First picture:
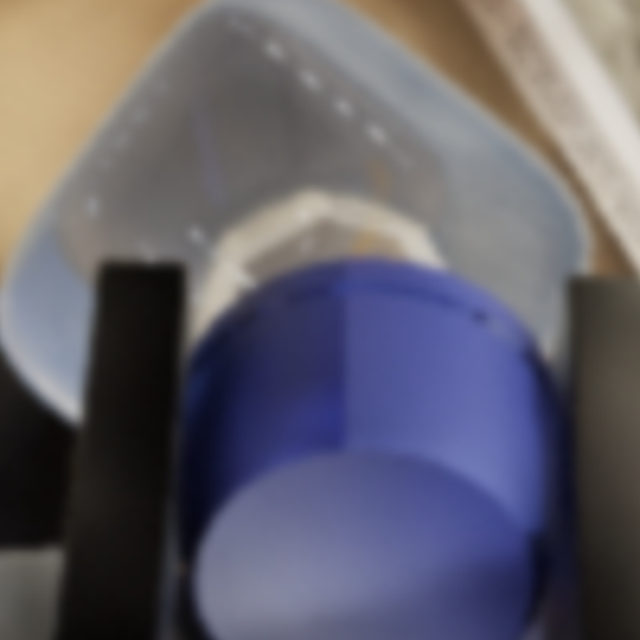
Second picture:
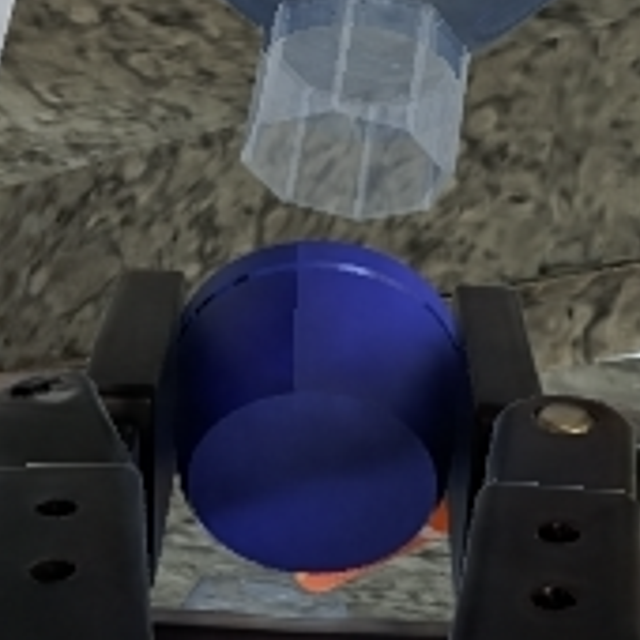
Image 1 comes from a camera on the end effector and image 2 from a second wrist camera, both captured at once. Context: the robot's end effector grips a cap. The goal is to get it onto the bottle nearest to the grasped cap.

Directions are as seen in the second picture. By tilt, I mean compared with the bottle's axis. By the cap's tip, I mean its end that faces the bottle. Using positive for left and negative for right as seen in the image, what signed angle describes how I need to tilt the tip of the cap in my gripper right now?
-4.3°
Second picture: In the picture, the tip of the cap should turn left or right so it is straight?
right
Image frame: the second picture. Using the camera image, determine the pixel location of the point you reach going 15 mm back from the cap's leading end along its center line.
[313, 443]
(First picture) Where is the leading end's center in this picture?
[367, 414]
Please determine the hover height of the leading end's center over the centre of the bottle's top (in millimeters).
26.1
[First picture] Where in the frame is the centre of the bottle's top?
[339, 338]
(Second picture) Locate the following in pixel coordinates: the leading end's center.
[317, 351]
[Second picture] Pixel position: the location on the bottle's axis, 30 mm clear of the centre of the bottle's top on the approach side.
[308, 392]
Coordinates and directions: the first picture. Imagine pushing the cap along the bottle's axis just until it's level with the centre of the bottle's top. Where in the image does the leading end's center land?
[333, 367]
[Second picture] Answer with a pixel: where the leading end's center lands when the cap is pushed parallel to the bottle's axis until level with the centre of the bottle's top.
[350, 153]
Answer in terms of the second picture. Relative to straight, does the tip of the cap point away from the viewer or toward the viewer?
away
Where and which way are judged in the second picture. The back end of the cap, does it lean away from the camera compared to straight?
No
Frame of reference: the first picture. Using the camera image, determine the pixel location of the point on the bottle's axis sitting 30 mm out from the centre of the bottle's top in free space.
[380, 388]
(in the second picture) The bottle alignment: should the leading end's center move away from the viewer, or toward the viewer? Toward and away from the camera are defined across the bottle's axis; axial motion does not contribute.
away
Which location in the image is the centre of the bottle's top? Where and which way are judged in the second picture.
[345, 165]
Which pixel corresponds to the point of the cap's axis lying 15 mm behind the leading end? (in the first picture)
[365, 529]
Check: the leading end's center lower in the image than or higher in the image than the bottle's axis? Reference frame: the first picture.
lower
